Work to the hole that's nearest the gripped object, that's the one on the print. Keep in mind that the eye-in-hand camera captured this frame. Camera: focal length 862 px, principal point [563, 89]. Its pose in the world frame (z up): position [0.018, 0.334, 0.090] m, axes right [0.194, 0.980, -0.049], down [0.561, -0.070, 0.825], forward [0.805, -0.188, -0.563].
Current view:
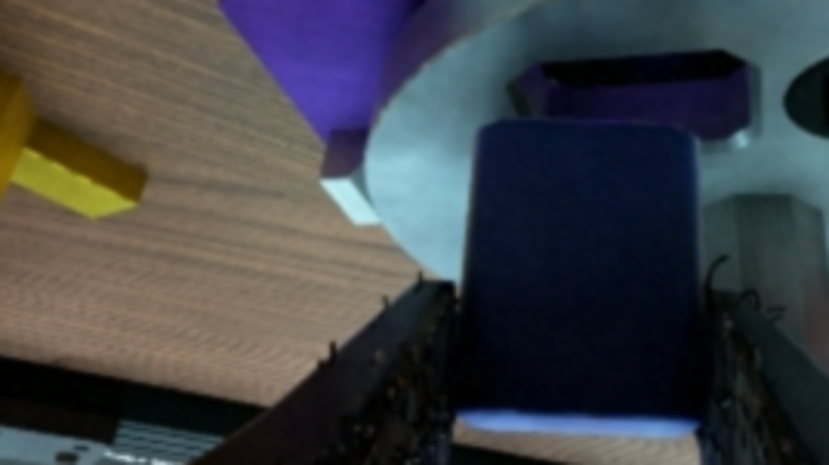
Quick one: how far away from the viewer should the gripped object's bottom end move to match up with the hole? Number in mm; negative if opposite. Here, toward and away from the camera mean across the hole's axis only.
-2.7

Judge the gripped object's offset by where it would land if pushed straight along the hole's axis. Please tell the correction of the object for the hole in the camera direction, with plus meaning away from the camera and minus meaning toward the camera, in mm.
-2.7 mm

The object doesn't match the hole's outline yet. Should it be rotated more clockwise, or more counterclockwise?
It should be rotated more counterclockwise.

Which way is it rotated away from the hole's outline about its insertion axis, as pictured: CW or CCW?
CW

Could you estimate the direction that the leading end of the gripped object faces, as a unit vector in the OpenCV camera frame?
[0.04, -0.90, 0.43]

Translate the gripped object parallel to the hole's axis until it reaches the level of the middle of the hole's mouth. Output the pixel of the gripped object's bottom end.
[587, 122]

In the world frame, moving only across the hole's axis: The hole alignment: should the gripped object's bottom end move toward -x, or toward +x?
-x

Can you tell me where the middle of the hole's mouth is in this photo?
[637, 111]

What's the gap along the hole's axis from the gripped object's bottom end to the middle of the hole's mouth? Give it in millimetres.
3.8 mm

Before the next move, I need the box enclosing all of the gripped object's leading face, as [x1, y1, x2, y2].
[472, 112, 703, 178]

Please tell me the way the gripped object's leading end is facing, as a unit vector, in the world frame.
[-0.15, 0.02, -0.99]

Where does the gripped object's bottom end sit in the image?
[586, 148]

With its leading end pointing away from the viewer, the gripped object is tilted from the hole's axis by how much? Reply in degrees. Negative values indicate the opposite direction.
-9

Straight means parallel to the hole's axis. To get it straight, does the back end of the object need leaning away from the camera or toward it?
Toward the camera

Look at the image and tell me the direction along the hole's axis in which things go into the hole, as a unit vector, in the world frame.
[0.00, 0.00, -1.00]

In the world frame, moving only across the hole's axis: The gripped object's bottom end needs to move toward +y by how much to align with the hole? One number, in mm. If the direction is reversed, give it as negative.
+6.5

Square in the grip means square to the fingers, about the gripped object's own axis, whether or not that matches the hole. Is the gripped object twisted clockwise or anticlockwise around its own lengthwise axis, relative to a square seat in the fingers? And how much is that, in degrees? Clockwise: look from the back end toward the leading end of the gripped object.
0°

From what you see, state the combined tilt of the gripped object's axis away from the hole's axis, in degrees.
9°
